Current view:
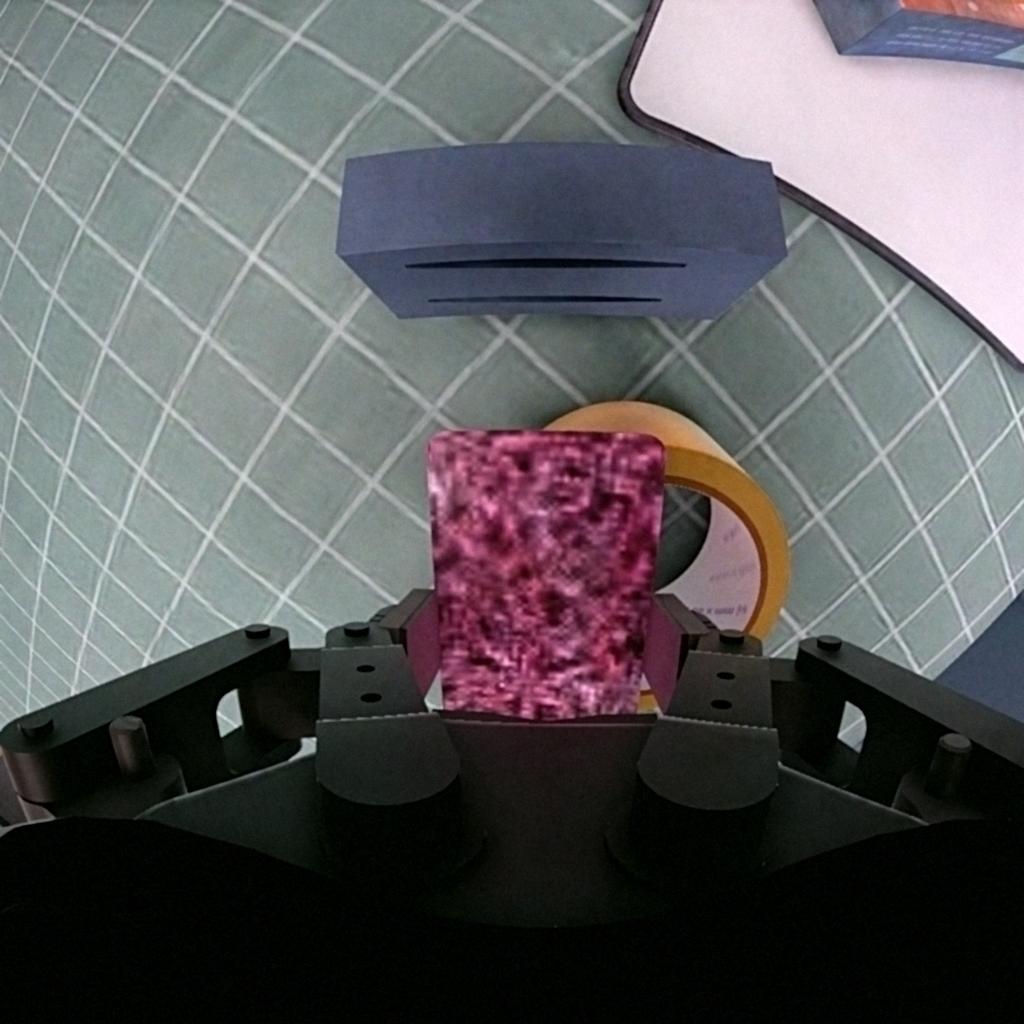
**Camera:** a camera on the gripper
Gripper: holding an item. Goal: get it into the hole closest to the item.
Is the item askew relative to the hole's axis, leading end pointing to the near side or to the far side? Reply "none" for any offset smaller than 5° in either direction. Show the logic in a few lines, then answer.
If it were straight, the item would be seen about 85° from end-on
It's seen about 99° from end-on
Its tail end leans 99 - 85 = 14° to the far side, so its leading end points to the near side
=> Near side
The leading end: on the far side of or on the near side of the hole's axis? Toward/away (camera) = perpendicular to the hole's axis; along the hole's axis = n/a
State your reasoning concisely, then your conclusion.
Leading end at (547, 430), hole at (545, 299)
Gap along the axis ≈ 32.4 mm
Pushed straight in, it lands at (545, 295)
Its miss has a component of 3.5 px to the near side
Scale that way ≈ 1.36 px/mm
Offset = 3.5 / 1.36 = 2.6 mm
=> Near side
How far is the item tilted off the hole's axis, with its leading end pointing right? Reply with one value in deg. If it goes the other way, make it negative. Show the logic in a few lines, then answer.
Leading end at (547, 430)
50 mm back along its center line: (542, 625)
If it were straight, that would be at (546, 644)
The difference has a component of 3.7 px left
At about 4.03 px/mm, that's 3.7 / 4.03 = 0.9 mm
Its tail end leans asin(0.9 / 50) = 1° that way, so its leading end points right
=> +1
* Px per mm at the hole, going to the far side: 1.3
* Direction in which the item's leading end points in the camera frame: [0.00, -0.95, -0.30]
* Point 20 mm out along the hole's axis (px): (546, 379)
